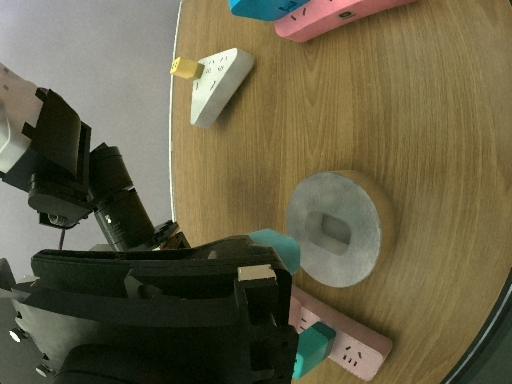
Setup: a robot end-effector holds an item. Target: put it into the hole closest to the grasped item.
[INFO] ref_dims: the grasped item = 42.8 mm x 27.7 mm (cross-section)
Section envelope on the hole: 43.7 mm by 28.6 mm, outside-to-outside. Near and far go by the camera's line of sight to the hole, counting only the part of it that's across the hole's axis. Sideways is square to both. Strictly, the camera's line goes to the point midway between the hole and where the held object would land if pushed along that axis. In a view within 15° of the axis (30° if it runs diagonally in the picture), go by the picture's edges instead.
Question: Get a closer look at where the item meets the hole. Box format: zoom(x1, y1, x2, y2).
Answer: zoom(250, 160, 390, 300)
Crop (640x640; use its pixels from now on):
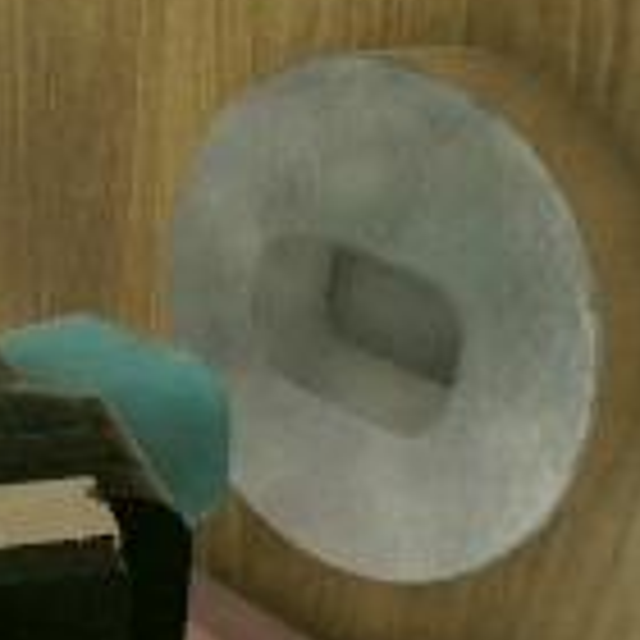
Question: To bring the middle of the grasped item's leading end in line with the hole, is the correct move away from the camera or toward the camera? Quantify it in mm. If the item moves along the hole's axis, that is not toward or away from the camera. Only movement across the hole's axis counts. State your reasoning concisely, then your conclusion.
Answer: Leading end at [208, 386], hole at [348, 330]
Gap along the axis ≈ 14.6 mm
Pushed straight in, it lands at [263, 365]
Its miss has a component of 91.6 px away from the camera
Scale that way ≈ 4.18 px/mm
Offset = 91.6 / 4.18 = 21.9 mm
=> Toward, 21.9 mm
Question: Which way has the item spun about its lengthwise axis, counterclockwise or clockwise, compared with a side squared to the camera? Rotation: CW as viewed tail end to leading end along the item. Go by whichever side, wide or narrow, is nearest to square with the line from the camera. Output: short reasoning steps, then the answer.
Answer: Across its leading end, its midline runs from [207, 403] to [208, 370]
Square to the camera, that would run from [214, 403] to [201, 370]
So it's rolled about 32° clockwise
=> Clockwise
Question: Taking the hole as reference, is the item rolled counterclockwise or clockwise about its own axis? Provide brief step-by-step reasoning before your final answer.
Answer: Across its leading end, its midline runs from [207, 403] to [208, 370]
Matched to the hole, that would run from [206, 402] to [210, 370]
So it's rolled about 6° counterclockwise
=> Counterclockwise
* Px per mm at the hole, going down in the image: 5.9
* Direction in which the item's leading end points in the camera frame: [0.82, -0.11, 0.56]
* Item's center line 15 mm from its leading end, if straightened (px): [144, 410]
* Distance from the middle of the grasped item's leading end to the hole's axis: 21.9 mm
